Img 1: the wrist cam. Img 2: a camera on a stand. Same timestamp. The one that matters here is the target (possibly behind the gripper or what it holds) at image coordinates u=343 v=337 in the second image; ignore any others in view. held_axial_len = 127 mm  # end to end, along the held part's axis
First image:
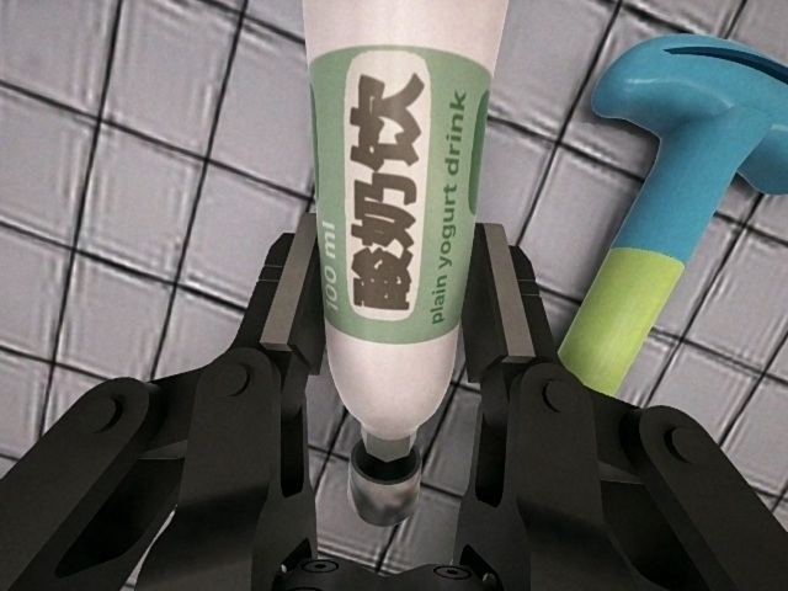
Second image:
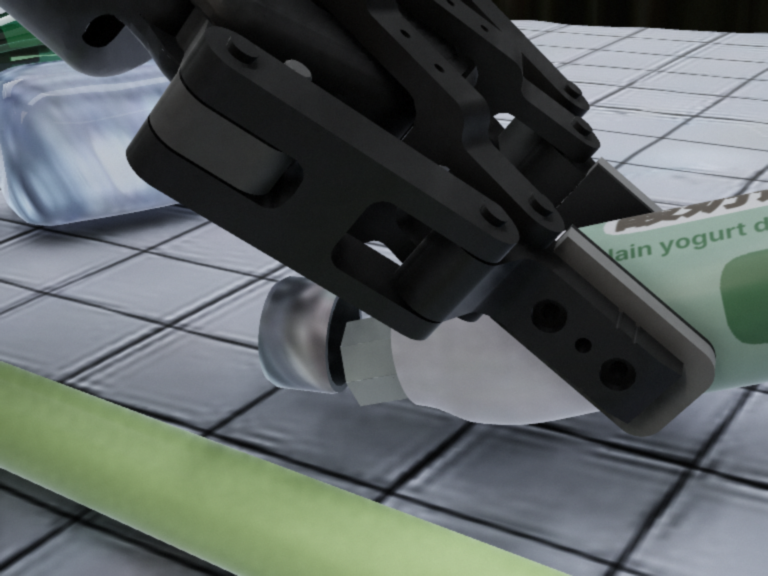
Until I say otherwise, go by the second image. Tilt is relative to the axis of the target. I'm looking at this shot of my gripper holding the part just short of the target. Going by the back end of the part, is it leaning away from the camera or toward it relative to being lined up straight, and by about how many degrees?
Toward the camera, 6.9°
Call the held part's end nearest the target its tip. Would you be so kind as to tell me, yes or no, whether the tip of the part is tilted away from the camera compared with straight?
Yes
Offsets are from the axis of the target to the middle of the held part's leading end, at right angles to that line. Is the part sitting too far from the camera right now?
Yes
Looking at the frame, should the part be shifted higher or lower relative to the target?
Higher
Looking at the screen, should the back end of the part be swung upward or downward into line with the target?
downward
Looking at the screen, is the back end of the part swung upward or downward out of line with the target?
upward
